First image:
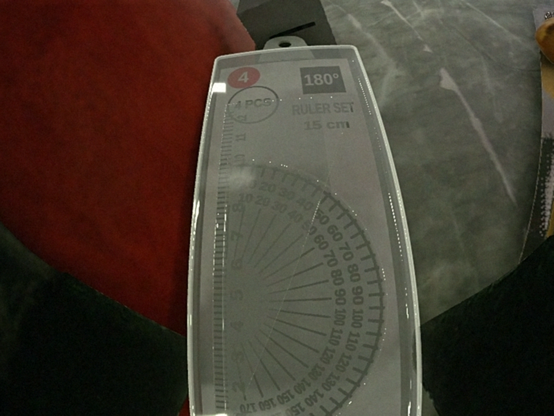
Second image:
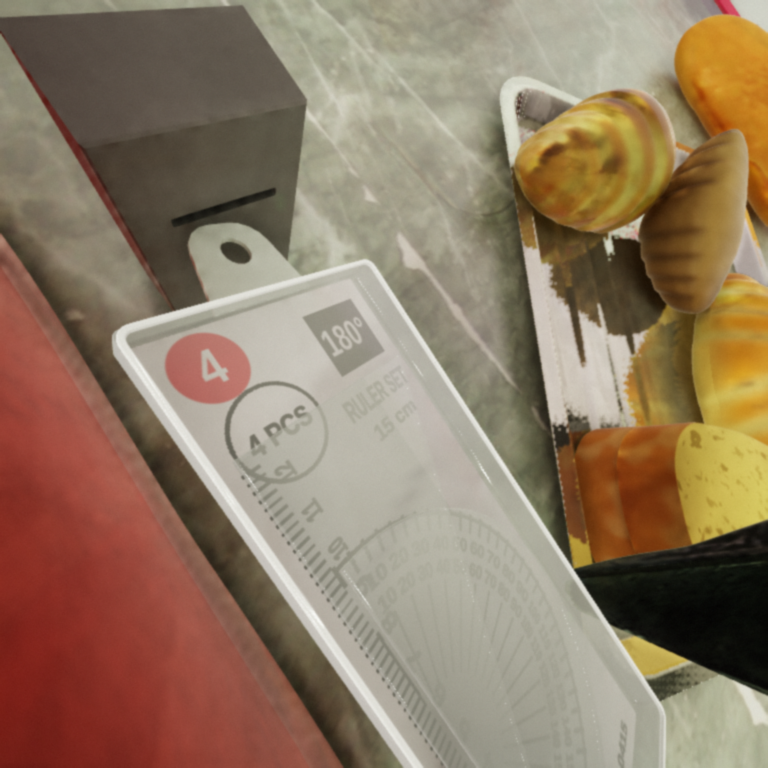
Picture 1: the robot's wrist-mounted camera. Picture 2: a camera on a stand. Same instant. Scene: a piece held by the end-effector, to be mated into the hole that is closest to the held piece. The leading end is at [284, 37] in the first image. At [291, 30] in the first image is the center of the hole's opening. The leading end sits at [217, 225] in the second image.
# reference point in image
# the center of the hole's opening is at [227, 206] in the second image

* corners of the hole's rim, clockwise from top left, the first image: [268, 37], [314, 21], [316, 25], [270, 40]
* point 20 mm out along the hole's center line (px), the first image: [293, 49]
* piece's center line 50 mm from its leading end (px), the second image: [329, 393]
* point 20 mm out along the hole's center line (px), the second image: [272, 271]
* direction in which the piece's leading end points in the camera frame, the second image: [-0.55, -0.84, -0.03]
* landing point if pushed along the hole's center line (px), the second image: [209, 213]
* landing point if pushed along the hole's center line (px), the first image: [284, 34]
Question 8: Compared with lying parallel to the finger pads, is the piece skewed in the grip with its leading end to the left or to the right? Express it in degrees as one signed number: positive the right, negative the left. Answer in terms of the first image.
+1
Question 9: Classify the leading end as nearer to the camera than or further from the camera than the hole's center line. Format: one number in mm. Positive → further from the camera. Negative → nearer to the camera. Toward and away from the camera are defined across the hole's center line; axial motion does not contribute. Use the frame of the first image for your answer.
+2.0
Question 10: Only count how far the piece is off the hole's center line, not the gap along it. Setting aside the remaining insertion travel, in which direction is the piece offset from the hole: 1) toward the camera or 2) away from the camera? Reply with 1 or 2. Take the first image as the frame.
2
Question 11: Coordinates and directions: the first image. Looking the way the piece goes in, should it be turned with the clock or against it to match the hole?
Against it
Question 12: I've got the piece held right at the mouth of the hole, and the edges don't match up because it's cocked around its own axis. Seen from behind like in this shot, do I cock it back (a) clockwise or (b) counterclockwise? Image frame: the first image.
b
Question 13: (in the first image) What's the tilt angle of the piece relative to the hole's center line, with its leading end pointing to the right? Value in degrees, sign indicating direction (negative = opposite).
0
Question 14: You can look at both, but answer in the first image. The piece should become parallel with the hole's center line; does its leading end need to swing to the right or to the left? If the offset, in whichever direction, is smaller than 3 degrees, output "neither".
neither
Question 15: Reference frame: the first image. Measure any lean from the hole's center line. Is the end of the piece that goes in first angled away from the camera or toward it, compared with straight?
toward
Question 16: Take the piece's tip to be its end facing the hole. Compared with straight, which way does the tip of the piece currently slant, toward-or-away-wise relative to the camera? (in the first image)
Toward the camera
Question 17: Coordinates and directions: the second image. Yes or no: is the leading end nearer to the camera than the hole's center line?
yes
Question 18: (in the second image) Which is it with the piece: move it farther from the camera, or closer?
Move it farther from the camera, 0.9 mm.
